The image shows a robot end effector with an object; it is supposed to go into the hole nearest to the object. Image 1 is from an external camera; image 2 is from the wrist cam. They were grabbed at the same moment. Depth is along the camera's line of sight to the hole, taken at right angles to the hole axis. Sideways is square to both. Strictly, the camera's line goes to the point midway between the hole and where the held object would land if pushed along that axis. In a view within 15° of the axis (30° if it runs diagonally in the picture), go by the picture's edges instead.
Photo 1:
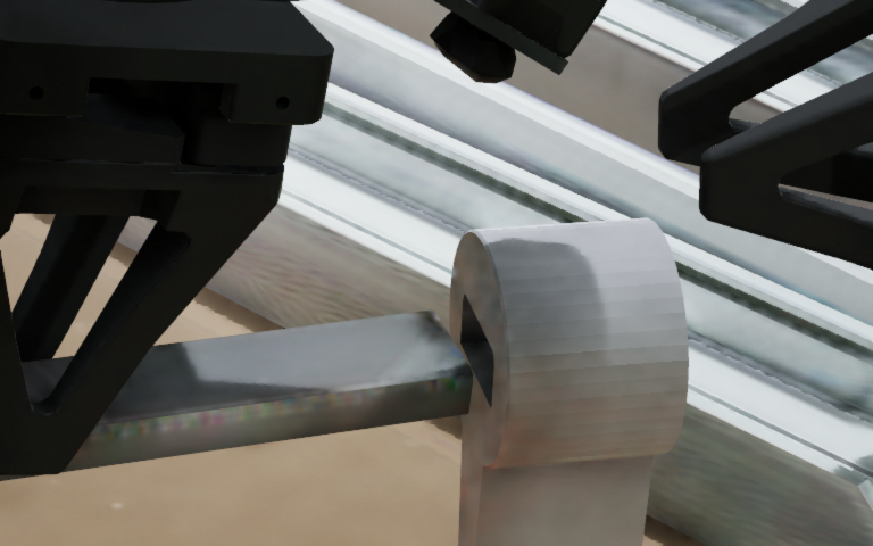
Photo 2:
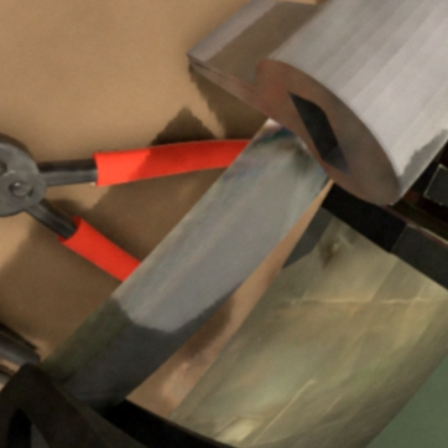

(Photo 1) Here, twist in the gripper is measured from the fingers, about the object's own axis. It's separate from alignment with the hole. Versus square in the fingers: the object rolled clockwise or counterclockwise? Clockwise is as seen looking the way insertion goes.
clockwise
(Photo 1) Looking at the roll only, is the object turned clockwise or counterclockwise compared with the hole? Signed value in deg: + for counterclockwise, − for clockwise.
-5.8
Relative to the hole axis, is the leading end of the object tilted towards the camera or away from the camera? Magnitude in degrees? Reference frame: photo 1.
8.8° away
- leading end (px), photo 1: (450, 359)
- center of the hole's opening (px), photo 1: (477, 349)
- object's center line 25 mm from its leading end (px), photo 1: (337, 374)
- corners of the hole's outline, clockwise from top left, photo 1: (463, 290), (495, 355), (491, 409), (460, 342)
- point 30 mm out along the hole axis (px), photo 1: (334, 359)
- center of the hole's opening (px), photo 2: (322, 136)
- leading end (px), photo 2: (303, 151)
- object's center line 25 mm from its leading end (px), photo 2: (237, 230)
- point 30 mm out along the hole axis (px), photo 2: (232, 221)
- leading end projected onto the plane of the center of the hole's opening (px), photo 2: (319, 136)
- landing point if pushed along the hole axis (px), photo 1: (477, 357)
